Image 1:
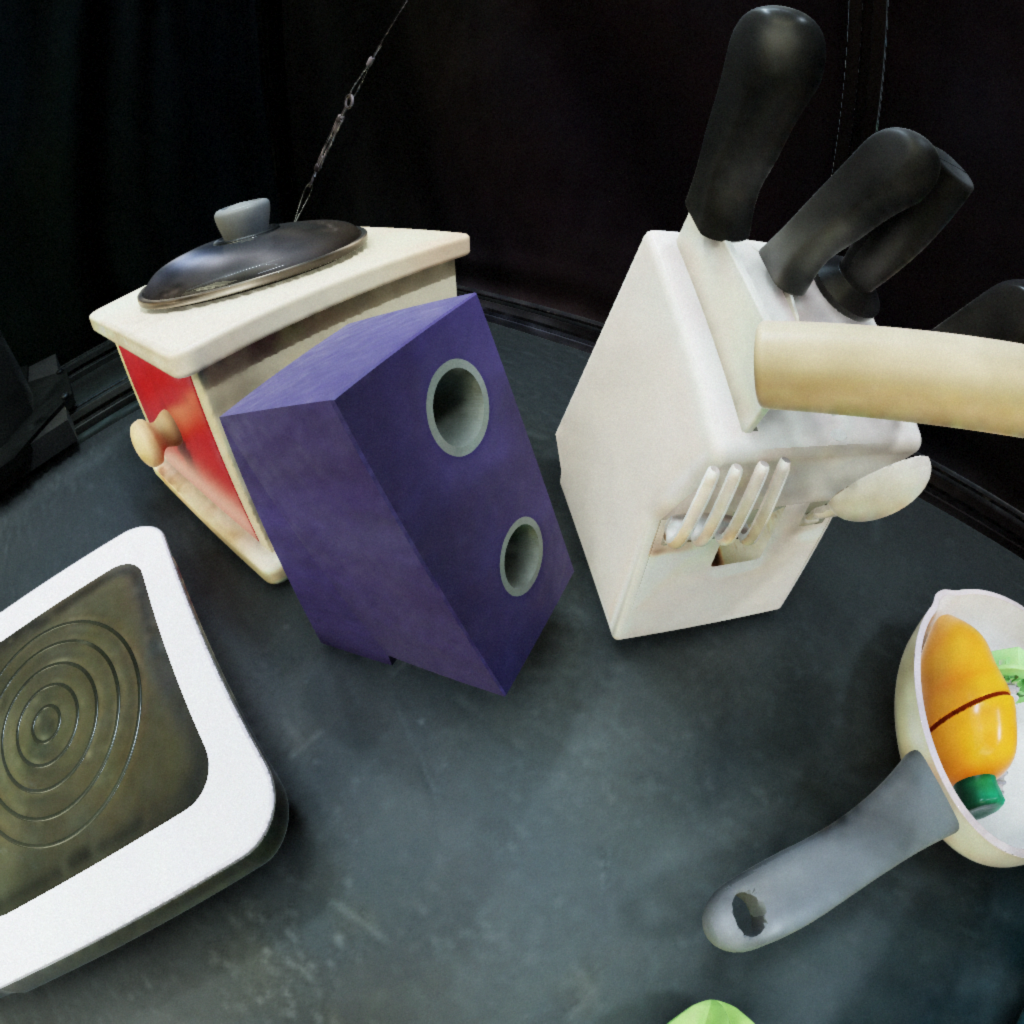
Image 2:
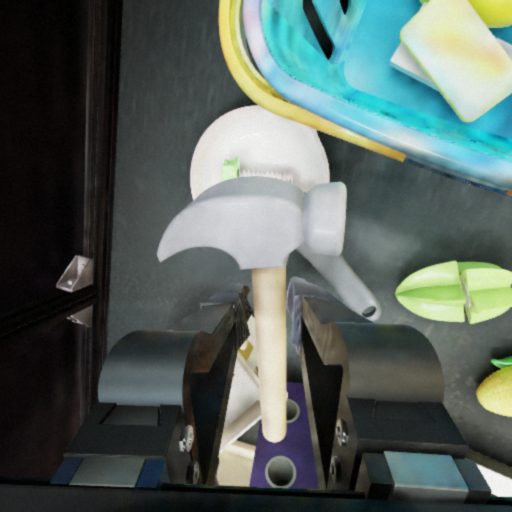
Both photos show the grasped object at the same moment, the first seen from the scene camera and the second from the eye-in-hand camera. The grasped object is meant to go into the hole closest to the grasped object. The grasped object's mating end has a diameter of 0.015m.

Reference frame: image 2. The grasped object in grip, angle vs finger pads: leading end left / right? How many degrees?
2.4° right
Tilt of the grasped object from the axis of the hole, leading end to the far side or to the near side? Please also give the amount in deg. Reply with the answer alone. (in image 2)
0.2° to the near side
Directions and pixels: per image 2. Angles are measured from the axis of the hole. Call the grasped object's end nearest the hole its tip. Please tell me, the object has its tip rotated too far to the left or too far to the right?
Too far to the left.
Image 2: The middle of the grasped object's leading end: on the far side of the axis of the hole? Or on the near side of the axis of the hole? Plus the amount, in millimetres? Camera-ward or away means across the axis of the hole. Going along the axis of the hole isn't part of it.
8.0 mm to the near side
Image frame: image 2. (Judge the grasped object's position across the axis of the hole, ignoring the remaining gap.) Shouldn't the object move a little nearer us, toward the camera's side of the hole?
No
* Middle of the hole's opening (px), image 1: [460, 407]
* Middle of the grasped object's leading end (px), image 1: [758, 364]
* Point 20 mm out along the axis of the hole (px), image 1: [534, 404]
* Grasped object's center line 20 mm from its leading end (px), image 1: [875, 371]
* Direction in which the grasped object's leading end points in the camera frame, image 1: [-0.82, -0.11, 0.56]
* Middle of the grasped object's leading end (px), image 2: [274, 431]
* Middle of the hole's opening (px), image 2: [280, 472]
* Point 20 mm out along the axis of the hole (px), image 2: [278, 457]
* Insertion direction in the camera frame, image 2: [0.10, 0.86, 0.50]
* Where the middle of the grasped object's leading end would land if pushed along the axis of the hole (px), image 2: [280, 484]
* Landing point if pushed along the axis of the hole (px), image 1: [445, 379]
